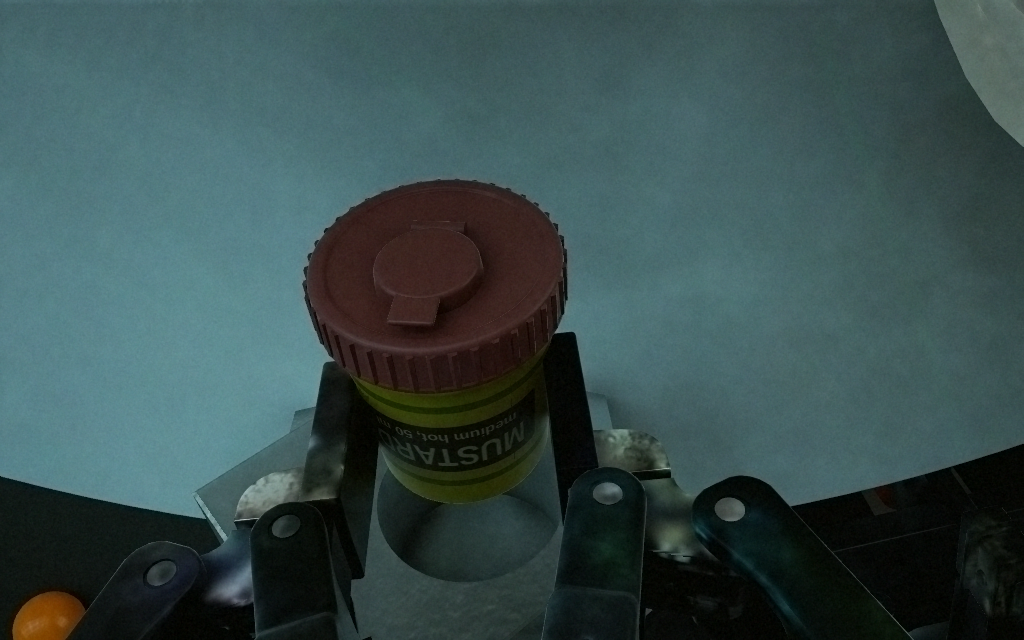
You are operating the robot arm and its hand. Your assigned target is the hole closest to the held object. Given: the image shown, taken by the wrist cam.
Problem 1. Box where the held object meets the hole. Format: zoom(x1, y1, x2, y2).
zoom(220, 40, 820, 640)
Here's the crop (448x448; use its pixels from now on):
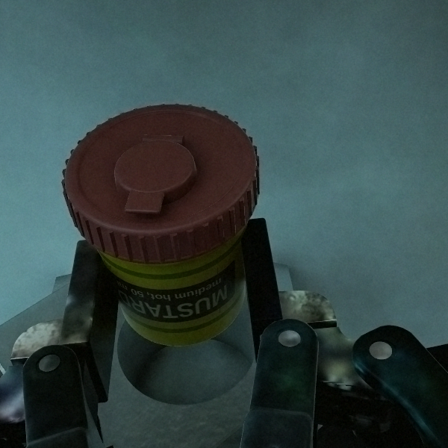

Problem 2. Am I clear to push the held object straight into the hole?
Yes. It's lined up and straight, so slide it straight in.
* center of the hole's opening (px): (187, 339)
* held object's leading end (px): (183, 294)
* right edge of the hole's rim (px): (256, 328)
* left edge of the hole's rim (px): (117, 352)
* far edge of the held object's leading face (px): (175, 248)
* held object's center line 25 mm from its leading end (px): (173, 240)
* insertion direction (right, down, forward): [0.06, 0.69, 0.72]
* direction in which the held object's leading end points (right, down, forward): [0.07, 0.69, 0.72]
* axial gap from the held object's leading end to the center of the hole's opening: 23.6 mm
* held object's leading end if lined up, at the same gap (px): (180, 297)
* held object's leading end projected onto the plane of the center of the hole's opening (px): (189, 337)
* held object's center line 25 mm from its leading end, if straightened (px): (174, 240)
